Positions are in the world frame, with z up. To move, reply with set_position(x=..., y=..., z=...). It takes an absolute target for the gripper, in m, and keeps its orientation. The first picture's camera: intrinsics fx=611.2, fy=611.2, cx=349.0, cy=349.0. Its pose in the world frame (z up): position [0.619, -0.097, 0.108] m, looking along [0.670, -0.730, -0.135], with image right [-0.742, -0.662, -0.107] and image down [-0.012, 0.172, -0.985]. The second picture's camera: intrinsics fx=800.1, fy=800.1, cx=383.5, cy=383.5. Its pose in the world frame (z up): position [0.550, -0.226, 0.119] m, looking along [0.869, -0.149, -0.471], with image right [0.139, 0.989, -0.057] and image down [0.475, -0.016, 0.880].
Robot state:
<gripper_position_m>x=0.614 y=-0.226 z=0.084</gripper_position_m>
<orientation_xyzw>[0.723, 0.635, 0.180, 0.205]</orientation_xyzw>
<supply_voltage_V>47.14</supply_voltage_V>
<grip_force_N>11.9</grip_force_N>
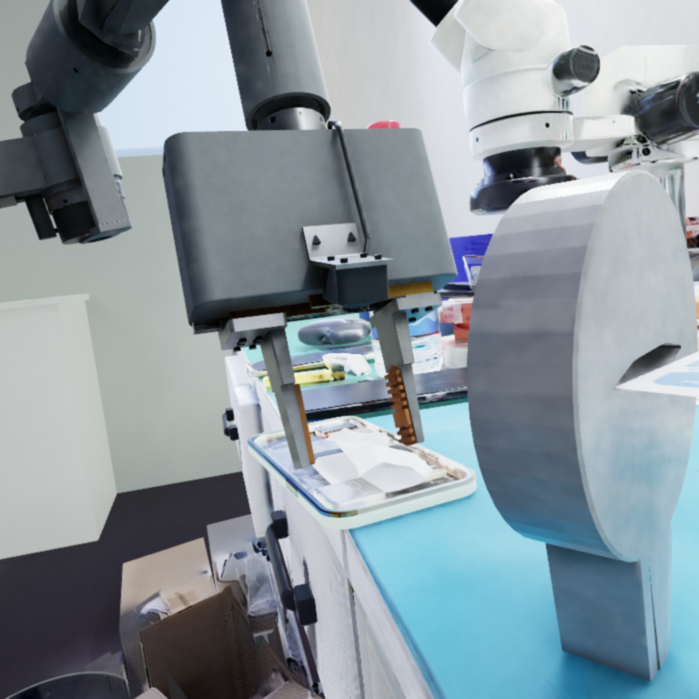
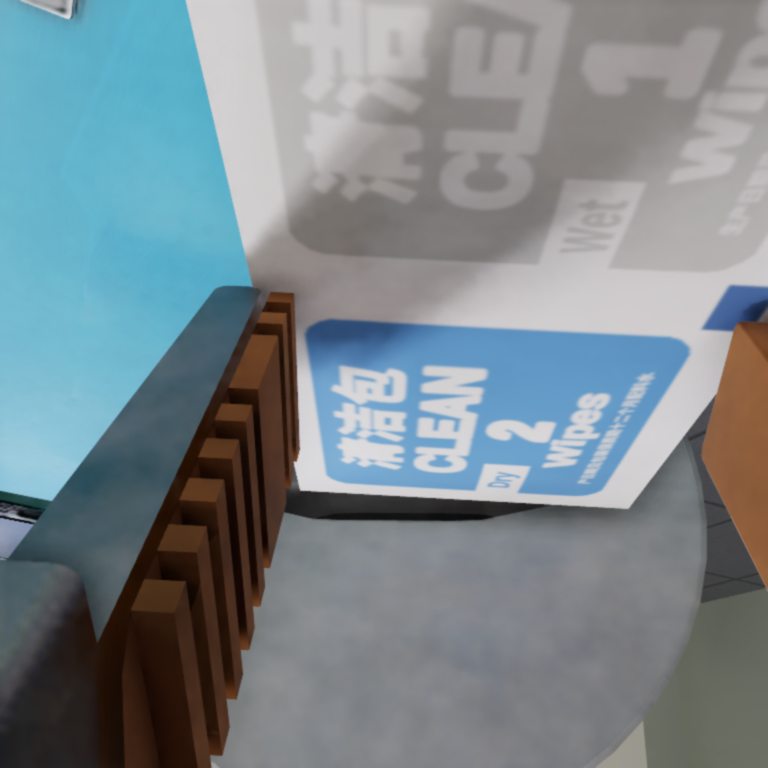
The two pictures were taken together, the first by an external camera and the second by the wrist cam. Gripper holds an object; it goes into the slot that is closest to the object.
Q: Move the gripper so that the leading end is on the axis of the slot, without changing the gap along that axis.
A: set_position(x=0.614, y=-0.236, z=0.082)
